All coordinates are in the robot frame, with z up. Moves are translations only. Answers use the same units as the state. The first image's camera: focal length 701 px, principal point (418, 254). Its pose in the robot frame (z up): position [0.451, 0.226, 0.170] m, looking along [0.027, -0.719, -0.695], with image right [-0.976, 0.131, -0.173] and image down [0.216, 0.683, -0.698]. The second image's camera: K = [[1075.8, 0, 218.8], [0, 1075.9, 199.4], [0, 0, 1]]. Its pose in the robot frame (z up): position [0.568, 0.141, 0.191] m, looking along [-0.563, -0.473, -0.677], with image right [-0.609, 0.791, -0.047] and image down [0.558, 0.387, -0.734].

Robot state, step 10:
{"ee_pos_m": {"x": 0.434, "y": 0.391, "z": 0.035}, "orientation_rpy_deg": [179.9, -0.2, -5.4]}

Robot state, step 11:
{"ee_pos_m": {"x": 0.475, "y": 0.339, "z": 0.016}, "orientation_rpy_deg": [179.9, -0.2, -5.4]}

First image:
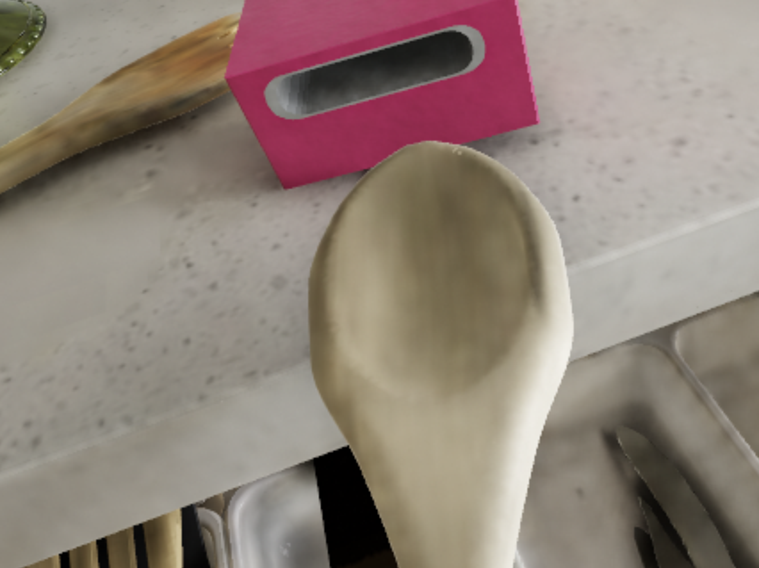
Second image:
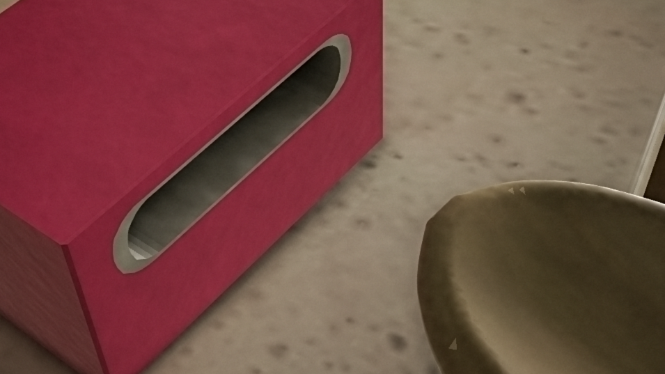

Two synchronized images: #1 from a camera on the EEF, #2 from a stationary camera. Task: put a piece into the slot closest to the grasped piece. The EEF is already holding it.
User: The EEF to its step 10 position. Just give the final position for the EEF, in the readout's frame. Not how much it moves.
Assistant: {"x": 0.434, "y": 0.391, "z": 0.035}
